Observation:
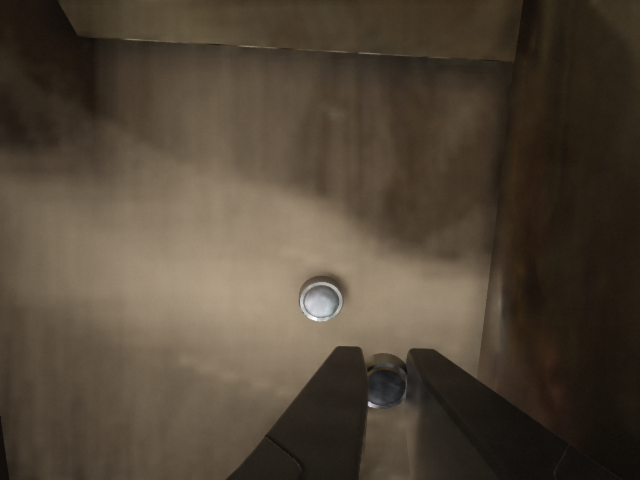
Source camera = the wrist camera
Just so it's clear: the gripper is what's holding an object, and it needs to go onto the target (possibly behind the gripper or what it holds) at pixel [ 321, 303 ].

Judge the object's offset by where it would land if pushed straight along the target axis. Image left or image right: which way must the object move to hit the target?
Image left
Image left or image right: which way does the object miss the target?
Image right
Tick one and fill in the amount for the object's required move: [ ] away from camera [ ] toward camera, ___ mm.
Toward camera, 2.9 mm
